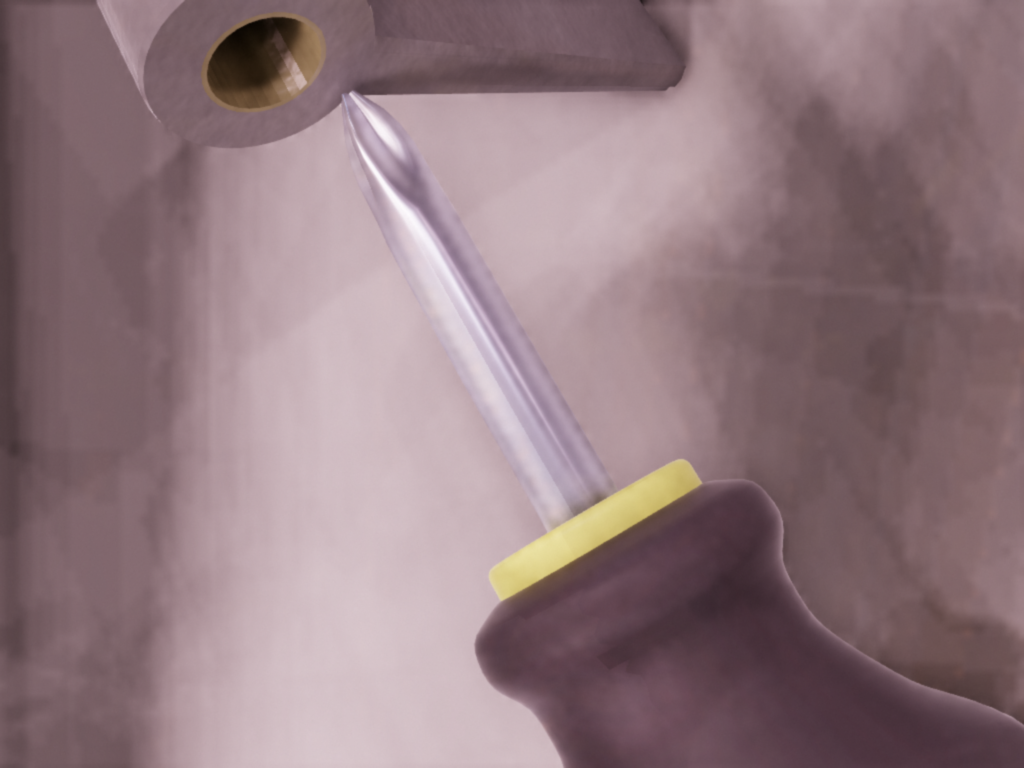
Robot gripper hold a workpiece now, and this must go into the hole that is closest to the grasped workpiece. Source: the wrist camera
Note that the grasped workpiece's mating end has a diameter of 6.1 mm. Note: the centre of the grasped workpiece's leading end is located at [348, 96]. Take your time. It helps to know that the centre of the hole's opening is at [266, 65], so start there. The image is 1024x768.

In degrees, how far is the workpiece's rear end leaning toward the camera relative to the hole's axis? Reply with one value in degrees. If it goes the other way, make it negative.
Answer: -3

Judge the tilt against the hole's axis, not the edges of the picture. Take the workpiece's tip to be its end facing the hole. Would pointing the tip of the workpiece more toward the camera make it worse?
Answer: Yes

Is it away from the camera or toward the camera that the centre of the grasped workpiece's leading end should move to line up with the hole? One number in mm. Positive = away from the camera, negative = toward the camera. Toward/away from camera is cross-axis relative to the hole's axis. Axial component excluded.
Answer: -7

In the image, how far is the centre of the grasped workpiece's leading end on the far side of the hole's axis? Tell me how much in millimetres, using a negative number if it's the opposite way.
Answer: 7

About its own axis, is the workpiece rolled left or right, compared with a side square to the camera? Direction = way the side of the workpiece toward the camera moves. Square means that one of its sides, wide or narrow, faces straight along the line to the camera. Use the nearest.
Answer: Right

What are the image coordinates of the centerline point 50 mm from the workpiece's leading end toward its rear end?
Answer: [663, 655]

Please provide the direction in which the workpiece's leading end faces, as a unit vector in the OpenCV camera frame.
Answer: [-0.48, -0.85, 0.19]

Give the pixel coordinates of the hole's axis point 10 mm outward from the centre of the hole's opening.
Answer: [322, 169]

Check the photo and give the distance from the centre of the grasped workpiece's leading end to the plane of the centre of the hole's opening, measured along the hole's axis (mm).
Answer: 1 mm

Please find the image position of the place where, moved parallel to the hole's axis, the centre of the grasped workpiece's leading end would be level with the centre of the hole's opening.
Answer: [344, 89]

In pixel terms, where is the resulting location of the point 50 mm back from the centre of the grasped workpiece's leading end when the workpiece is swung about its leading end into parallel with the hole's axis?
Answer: [666, 660]
